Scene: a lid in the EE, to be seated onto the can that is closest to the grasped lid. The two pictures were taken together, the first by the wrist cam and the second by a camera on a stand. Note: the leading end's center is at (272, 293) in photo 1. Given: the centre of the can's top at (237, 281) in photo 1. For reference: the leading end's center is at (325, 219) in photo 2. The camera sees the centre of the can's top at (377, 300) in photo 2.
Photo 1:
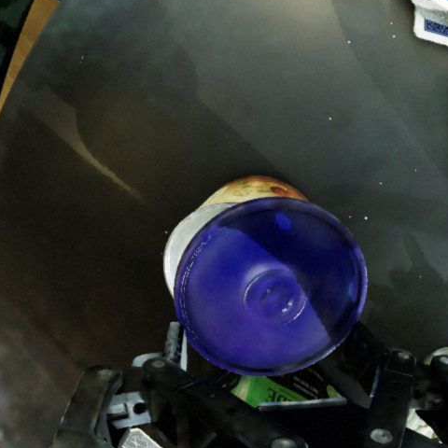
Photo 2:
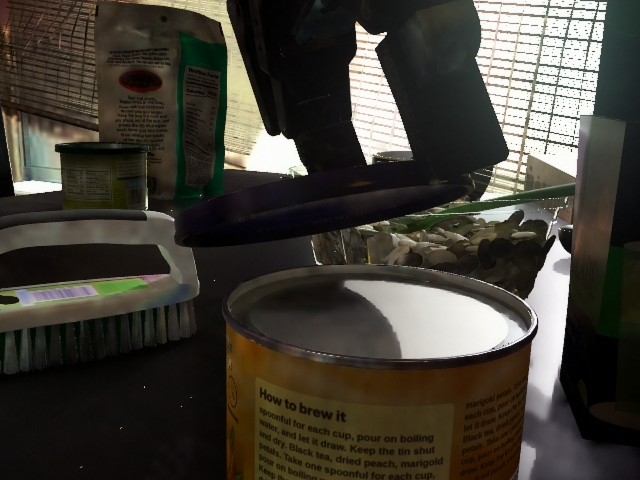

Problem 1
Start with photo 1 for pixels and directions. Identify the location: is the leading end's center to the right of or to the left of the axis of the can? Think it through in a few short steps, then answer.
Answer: Leading end at (272, 293), can at (237, 281)
Gap along the axis ≈ 19.4 mm
Pushed straight on, it lands at (278, 273)
Its miss has a component of 35.3 px right
Scale that way ≈ 1.94 px/mm
Offset = 35.3 / 1.94 = 18.2 mm
=> right

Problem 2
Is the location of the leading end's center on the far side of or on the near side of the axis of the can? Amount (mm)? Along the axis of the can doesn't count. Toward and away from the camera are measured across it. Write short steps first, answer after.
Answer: Photo 1: leading end at (272, 293), can at (237, 281)
Photo 2: leading end at (325, 219), can at (377, 300)
Let g be the gap along the axis, d the offset away from photo 1's camera, and s the offset to the right in photo 1
s ≈ 18.2 mm
In photo 1 it looks -2.1 mm out along the axis: 0.57 g + 0.82 d - 0.07 s = -2.1
In photo 2 it looks 23.3 mm out along the axis: 0.96 g + 0.04 d + 0.29 s = 23.3
Solving: g = 19.4 mm, d = -14.5 mm
=> 14.5 mm to the near side

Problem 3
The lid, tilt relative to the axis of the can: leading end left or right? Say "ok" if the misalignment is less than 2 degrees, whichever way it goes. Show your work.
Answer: Leading end at (272, 293)
10 mm back along its center line: (276, 304)
If it were straight, that would be at (268, 306)
The difference has a component of 6.7 px right
At about 2.3 px/mm, that's 6.7 / 2.3 = 2.9 mm
Its rear end leans asin(2.9 / 10) = 17° that way, so its leading end points left
=> left

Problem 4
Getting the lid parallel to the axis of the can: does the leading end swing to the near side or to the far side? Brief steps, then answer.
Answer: Leading end at (272, 293)
10 mm back along its center line: (276, 304)
If it were straight, that would be at (268, 306)
The difference has a component of 3.6 px to the near side
At about 1.88 px/mm, that's 3.6 / 1.88 = 1.9 mm
Its rear end leans asin(1.9 / 10) = 11° that way, so its leading end points to the far side
=> near side
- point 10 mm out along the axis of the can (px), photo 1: (232, 291)
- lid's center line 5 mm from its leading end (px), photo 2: (322, 203)
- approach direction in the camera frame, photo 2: [-0.03, 0.98, 0.21]
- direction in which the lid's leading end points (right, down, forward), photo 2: [0.18, 0.98, -0.08]
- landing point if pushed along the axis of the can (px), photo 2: (323, 282)

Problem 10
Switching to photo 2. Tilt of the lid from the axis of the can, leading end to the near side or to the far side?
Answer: near side
